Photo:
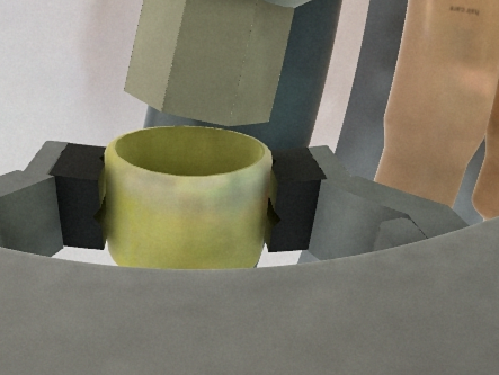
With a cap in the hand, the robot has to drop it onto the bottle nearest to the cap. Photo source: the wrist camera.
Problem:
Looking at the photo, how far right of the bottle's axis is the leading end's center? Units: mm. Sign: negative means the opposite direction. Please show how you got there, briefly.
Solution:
Leading end at [188, 147], bottle at [197, 101]
Gap along the axis ≈ 10.9 mm
Pushed straight on, it lands at [200, 97]
Its miss has a component of 2.3 px right
Scale that way ≈ 5.16 px/mm
Offset = 2.3 / 5.16 = 0.4 mm
So: 0.4
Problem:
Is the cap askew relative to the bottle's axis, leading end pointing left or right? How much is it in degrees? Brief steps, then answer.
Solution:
Leading end at [188, 147]
20 mm back along its center line: [185, 229]
If it were straight, that would be at [168, 227]
The difference has a component of 17.0 px right
At about 4.67 px/mm, that's 17.0 / 4.67 = 3.6 mm
Its back end leans asin(3.6 / 20) = 10° that way, so its leading end points left
So: Left, 10°
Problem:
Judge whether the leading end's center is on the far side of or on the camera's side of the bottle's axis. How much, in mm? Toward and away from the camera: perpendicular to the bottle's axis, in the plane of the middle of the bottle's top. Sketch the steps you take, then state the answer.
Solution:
Leading end at [188, 147], bottle at [197, 101]
Gap along the axis ≈ 10.9 mm
Pushed straight on, it lands at [200, 97]
Its miss has a component of 4.2 px away from the camera
Scale that way ≈ 1.13 px/mm
Offset = 4.2 / 1.13 = 3.7 mm
So: Far side, 3.7 mm
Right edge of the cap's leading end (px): [272, 149]
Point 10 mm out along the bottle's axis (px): [185, 148]
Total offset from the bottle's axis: 3.7 mm
